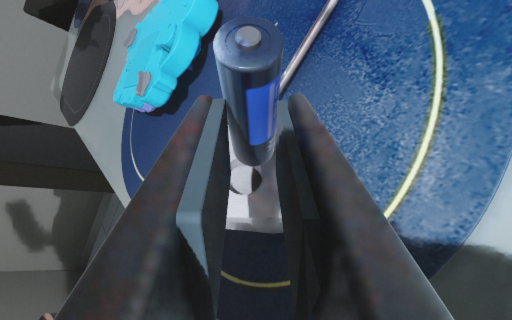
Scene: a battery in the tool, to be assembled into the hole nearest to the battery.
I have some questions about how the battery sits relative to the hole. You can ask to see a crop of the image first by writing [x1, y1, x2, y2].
[190, 20, 380, 210]
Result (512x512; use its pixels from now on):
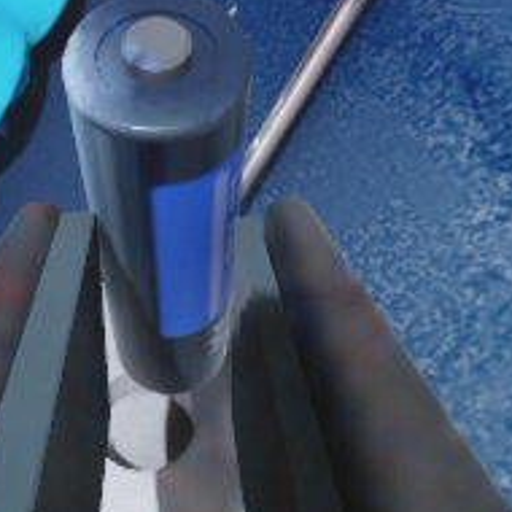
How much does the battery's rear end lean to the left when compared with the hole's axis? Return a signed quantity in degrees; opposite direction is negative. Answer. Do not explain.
-1
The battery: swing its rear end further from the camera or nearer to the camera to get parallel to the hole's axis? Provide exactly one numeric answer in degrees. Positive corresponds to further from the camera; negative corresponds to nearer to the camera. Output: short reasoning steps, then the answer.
Leading end at (171, 345)
50 mm back along its center line: (155, 44)
If it were straight, that would be at (155, 84)
The difference has a component of 41.1 px further from the camera
At about 11.49 px/mm, that's 41.1 / 11.49 = 3.6 mm
Its rear end leans asin(3.6 / 50) = 4° that way, so its leading end points nearer to the camera
Answer: -4
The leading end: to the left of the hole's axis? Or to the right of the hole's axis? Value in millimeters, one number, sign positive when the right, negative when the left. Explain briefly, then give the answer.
Leading end at (171, 345), hole at (143, 419)
Gap along the axis ≈ 33.0 mm
Pushed straight in, it lands at (176, 419)
Its miss has a component of 32.7 px to the right
Scale that way ≈ 6.06 px/mm
Offset = 32.7 / 6.06 = 5.4 mm
Answer: 5.4
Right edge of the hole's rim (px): (195, 413)
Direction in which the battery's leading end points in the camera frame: [0.02, 0.40, 0.92]
